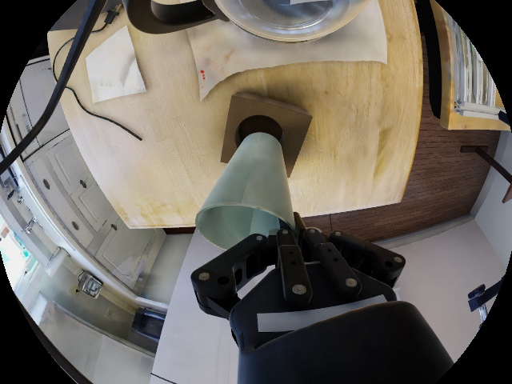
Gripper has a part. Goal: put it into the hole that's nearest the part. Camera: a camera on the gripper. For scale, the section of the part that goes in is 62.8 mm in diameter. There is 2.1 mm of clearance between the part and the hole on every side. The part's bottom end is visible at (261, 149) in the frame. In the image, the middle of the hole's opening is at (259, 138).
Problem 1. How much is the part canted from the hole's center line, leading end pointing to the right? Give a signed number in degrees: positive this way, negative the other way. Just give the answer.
3
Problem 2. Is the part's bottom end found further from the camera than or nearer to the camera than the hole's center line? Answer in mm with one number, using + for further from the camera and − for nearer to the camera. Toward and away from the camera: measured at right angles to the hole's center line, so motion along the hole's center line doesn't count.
11
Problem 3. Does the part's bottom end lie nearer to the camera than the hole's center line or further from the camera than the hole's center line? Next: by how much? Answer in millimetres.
11 mm further
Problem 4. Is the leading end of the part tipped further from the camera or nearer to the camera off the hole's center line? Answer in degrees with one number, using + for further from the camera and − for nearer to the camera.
-10
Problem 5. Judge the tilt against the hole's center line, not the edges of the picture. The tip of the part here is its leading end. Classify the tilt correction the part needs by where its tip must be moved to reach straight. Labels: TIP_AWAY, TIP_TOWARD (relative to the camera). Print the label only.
TIP_AWAY
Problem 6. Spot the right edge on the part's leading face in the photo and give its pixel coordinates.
(281, 153)
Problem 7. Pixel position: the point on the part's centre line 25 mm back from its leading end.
(258, 161)
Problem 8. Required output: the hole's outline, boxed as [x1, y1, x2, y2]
[234, 114, 284, 160]
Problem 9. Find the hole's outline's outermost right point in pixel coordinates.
(283, 142)
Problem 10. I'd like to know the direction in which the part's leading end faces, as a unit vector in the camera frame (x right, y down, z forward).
[0.13, -0.73, 0.67]
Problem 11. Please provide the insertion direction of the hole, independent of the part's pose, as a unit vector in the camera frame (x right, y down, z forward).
[0.06, -0.61, 0.79]
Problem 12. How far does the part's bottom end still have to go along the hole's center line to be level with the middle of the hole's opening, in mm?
Hard to tell from this far: probably 0 to 16 mm. A closer look would help.
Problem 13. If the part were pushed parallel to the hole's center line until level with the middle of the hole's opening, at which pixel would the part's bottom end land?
(261, 146)
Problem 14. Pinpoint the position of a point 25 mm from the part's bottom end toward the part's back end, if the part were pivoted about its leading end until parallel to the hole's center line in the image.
(260, 158)
